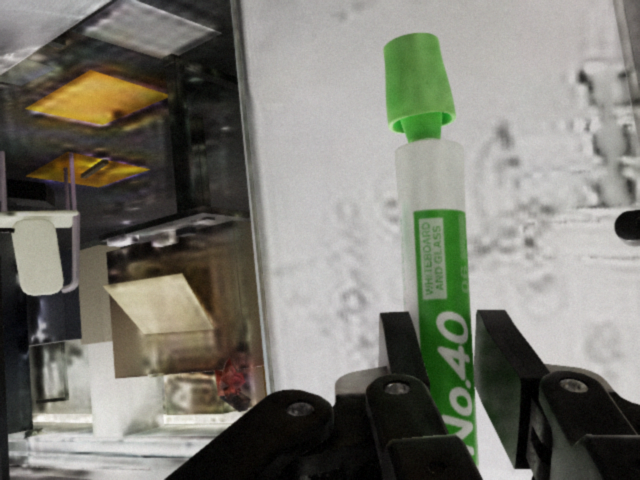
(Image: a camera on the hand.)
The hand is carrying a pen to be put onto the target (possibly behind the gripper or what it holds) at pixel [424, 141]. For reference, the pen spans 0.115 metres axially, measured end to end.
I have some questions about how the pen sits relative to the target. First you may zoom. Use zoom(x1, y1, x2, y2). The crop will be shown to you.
zoom(350, 90, 510, 250)
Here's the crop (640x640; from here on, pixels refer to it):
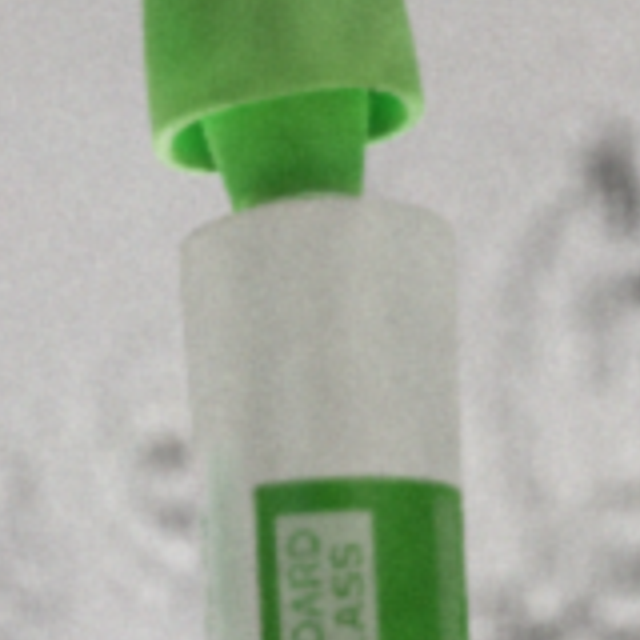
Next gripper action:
Swing the pen's back end 5° right, pivoting on its leading end. Shift the pen 3 mm away from the camera. Then guide it straight on.
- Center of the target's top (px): (298, 207)
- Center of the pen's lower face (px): (314, 235)
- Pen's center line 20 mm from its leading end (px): (329, 528)
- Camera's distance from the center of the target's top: 18.4 cm
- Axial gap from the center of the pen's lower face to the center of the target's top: 3 mm
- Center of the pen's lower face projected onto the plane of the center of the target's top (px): (309, 195)
